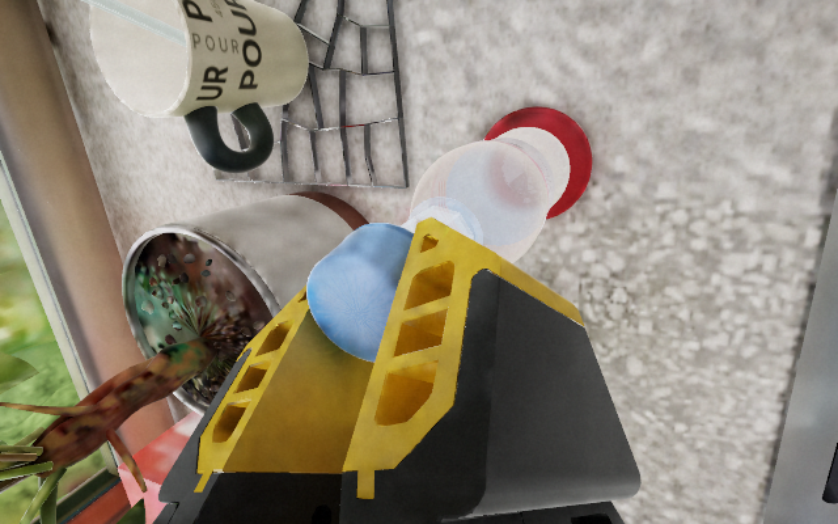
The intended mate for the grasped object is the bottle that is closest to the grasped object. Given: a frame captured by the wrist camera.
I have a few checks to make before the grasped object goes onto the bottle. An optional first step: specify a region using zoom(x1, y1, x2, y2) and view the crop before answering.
zoom(320, 110, 570, 360)
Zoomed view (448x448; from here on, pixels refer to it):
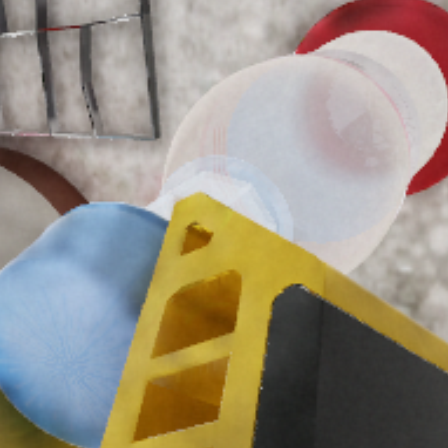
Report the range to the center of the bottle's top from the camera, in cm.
15.2 cm
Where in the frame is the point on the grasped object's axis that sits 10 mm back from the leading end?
(100, 331)
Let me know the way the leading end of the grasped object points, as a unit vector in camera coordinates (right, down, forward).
[0.40, -0.47, 0.79]
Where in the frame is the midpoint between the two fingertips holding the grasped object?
(124, 247)
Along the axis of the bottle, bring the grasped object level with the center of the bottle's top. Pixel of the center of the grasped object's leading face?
(213, 232)
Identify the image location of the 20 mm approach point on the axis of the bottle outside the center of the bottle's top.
(145, 289)
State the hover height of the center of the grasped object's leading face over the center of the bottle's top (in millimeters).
35.0 mm
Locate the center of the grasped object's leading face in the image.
(131, 296)
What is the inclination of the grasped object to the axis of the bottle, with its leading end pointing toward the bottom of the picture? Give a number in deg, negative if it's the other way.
-9.3
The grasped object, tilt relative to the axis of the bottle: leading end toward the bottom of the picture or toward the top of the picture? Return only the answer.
up
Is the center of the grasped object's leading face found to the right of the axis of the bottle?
yes
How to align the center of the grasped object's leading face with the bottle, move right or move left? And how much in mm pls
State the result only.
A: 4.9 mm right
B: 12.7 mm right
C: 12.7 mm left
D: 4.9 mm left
D
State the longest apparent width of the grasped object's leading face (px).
211 px
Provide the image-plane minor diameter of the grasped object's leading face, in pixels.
158 px
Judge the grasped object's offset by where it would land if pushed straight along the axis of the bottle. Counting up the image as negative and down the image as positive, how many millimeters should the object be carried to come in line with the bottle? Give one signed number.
+5.2 mm
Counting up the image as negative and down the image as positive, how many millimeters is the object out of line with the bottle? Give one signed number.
-5.2 mm
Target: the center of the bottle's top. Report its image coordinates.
(189, 254)
